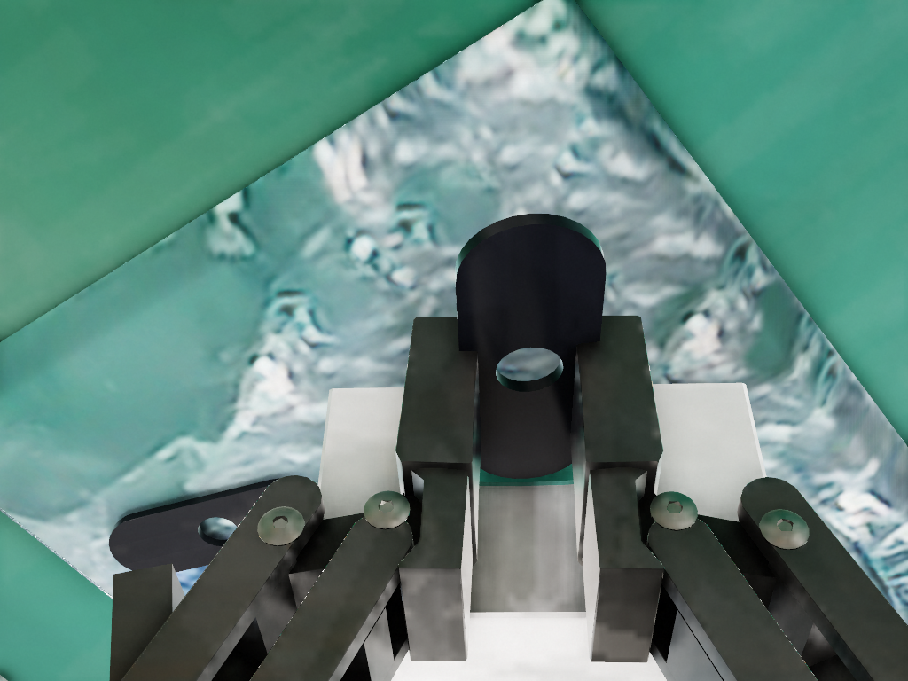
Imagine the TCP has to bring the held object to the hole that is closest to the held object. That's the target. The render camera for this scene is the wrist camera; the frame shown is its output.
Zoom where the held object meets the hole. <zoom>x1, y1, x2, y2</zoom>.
<zoom>320, 170, 730, 580</zoom>
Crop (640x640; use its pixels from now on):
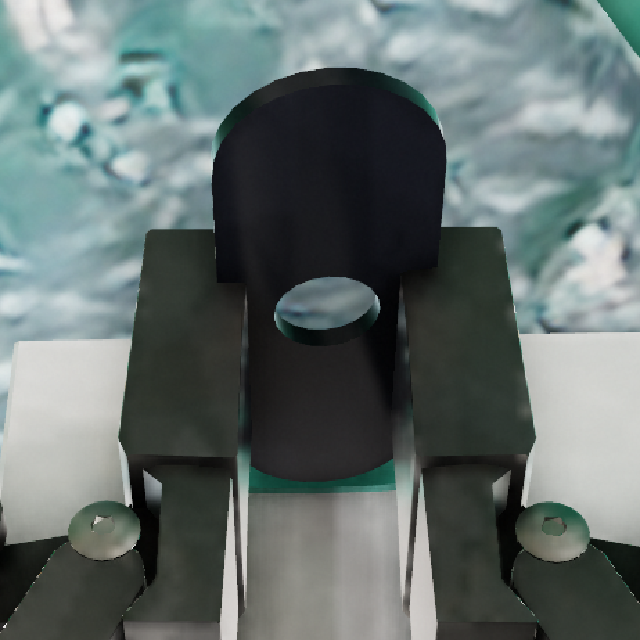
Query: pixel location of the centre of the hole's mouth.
(313, 461)
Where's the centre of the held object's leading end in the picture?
(322, 473)
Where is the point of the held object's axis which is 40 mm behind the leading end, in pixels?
(329, 106)
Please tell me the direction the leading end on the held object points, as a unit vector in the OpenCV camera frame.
[0.04, 0.67, 0.74]
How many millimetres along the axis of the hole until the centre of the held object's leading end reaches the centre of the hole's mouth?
1.0 mm
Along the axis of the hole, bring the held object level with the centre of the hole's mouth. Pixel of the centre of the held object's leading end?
(322, 480)
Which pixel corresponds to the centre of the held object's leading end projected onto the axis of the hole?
(313, 454)
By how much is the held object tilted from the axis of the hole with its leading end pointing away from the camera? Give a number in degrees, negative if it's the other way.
0
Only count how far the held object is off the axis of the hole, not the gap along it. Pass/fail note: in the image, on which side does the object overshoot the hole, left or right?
Right
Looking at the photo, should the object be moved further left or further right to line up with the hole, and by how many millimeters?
Further left, 0.8 mm
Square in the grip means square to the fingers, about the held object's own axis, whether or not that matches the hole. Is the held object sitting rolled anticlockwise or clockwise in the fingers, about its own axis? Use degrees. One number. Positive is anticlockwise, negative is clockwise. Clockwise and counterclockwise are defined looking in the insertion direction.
6
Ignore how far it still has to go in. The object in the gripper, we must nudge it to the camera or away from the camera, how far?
Away from the camera, 1.9 mm.
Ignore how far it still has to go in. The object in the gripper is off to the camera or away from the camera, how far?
To the camera, 1.9 mm.
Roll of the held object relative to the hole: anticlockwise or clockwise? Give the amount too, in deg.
Anticlockwise, 4 degrees
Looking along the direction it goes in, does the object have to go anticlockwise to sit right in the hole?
No
